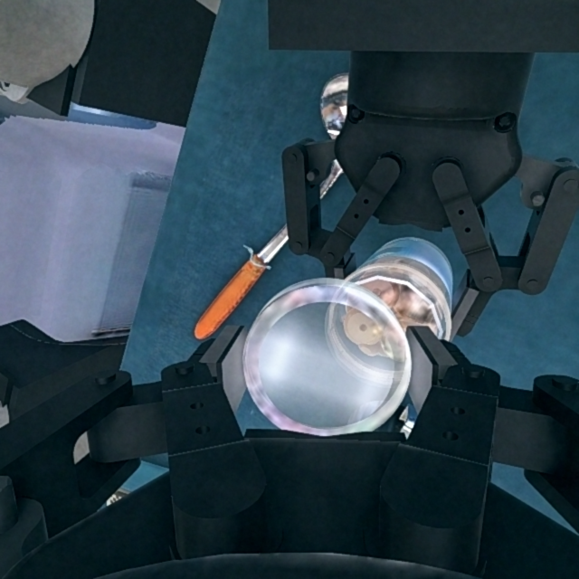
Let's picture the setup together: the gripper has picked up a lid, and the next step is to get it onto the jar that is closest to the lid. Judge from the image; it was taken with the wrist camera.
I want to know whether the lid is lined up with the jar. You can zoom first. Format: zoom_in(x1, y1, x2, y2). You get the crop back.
zoom_in(190, 170, 510, 490)
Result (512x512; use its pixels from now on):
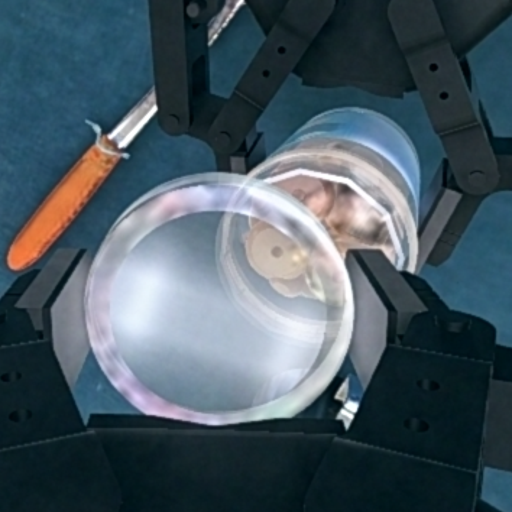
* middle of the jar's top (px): (304, 258)
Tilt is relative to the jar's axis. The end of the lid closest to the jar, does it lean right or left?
It leans left.
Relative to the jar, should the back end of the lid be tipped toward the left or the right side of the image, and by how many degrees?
Toward the left side, 15 degrees
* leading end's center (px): (216, 296)
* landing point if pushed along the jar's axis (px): (258, 241)
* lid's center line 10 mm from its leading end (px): (216, 313)
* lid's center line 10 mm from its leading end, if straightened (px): (203, 313)
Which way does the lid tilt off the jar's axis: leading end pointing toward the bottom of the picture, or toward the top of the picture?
down
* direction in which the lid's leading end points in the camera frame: [0.10, -0.20, 0.97]
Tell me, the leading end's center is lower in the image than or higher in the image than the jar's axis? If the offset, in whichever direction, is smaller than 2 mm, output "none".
higher
